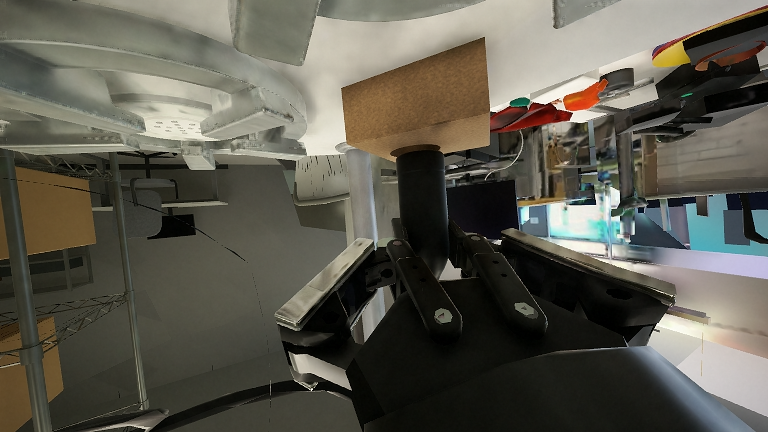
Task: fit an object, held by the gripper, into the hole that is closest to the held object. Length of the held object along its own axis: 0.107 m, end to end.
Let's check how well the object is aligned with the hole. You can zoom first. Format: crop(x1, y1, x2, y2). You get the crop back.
crop(370, 110, 560, 300)
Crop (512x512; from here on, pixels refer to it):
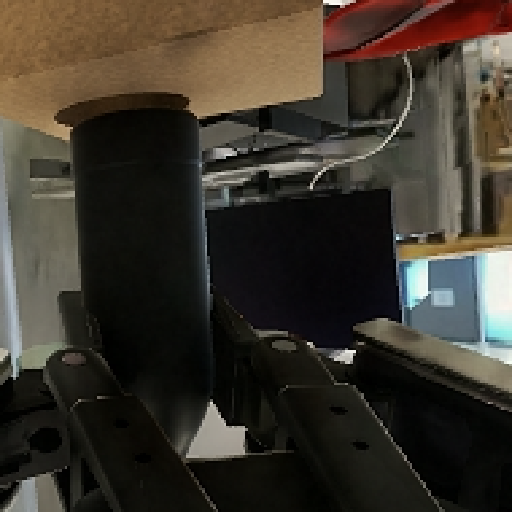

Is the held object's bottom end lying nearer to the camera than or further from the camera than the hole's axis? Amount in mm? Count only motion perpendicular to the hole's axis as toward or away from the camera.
Can't tell exactly from this view: somewhere between 13 mm nearer and 1 mm further. I'd look again from closer, or from another side.

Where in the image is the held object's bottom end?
(132, 122)

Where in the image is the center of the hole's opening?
(121, 111)

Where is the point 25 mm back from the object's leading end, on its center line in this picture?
(139, 223)

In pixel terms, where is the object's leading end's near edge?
(132, 106)

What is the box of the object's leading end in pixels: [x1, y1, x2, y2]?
[69, 104, 198, 136]

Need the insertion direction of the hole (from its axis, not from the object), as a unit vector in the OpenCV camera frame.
[-0.09, -0.99, -0.04]

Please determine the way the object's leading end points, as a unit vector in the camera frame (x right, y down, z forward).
[-0.07, -1.00, -0.02]

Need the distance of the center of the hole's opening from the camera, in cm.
16.8 cm

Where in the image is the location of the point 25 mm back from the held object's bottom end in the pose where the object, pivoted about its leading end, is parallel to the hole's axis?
(141, 223)
